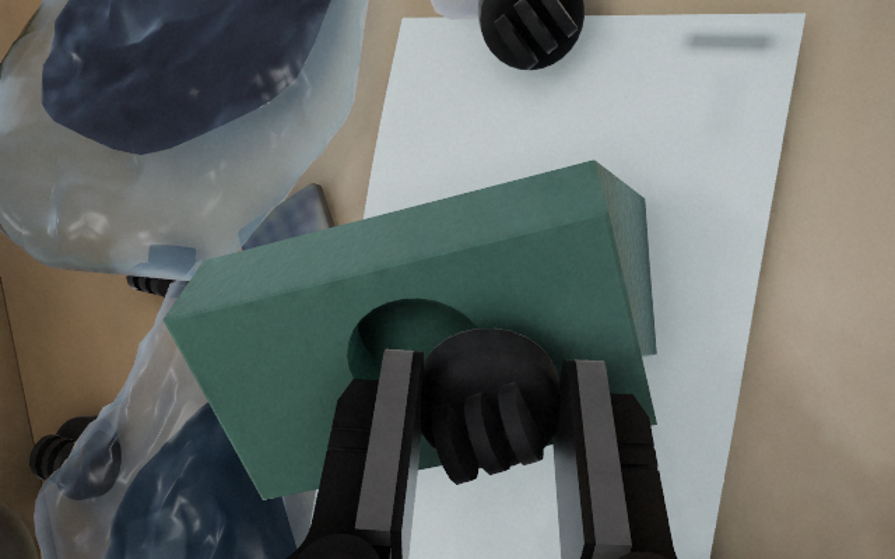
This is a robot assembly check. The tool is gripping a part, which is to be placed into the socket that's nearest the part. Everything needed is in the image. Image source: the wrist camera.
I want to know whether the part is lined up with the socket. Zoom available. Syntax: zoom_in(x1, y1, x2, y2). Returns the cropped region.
zoom_in(210, 69, 700, 559)
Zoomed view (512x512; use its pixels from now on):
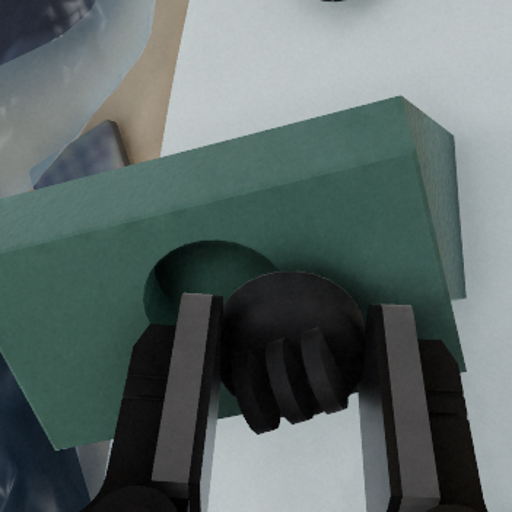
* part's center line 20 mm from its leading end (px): (290, 406)

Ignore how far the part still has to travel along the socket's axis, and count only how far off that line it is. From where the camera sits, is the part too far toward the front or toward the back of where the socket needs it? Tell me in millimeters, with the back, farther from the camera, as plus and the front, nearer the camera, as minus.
+1.5 mm

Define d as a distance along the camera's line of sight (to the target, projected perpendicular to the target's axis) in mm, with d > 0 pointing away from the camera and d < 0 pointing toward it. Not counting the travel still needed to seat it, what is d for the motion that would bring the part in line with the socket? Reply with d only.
-1.5
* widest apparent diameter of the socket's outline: 149 px
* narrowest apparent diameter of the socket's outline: 121 px
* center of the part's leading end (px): (290, 330)
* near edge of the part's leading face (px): (297, 268)
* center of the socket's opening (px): (217, 304)

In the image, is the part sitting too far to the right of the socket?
Yes

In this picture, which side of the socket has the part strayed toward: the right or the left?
It has strayed toward the right.
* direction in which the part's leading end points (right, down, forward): [0.05, -0.50, 0.87]
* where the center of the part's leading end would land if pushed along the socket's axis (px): (290, 317)
